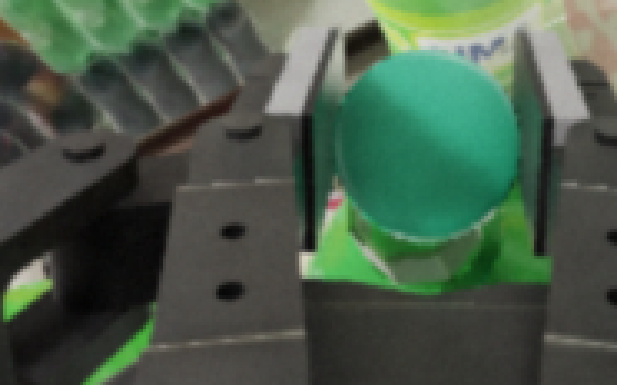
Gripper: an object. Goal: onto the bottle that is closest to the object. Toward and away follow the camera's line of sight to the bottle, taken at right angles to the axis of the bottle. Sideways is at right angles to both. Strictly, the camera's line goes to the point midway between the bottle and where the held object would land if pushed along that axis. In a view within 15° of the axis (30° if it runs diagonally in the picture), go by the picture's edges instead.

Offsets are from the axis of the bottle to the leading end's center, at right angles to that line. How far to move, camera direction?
3.0 mm away from the camera.

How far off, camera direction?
3.0 mm too close to the camera.

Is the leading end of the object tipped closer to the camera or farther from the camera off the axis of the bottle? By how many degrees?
Farther, 24 degrees

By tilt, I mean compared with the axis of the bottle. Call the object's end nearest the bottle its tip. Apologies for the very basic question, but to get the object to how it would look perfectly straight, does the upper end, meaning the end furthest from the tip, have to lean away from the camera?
Yes

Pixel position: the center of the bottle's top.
(408, 199)

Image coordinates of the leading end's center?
(427, 151)

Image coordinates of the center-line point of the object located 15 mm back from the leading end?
(426, 141)

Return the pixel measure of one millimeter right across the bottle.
5.2

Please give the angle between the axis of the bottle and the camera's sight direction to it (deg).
28 degrees

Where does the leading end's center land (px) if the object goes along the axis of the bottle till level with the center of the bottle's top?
(446, 196)

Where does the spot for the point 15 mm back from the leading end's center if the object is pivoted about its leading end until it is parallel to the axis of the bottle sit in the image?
(409, 108)
